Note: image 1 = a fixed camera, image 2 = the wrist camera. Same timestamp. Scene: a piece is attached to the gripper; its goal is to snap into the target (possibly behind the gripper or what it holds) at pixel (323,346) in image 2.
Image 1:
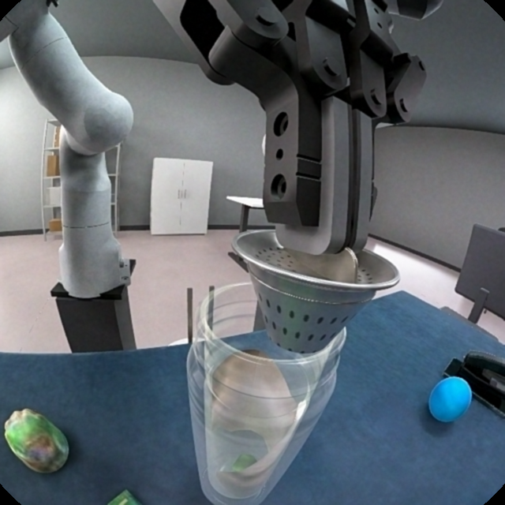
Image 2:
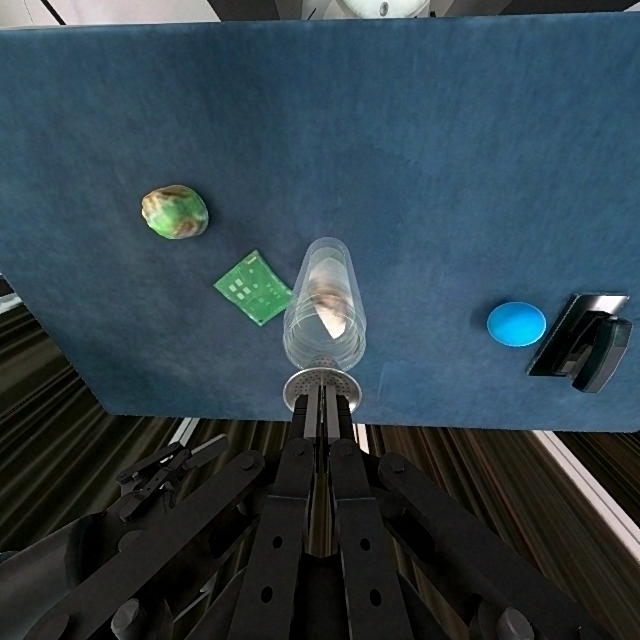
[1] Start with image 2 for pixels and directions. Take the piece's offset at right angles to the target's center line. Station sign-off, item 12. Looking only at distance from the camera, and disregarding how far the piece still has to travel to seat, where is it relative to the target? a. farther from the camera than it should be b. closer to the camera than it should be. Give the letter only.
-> a
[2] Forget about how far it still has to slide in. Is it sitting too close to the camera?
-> No
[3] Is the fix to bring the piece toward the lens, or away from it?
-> Toward the lens, 15.6 mm.
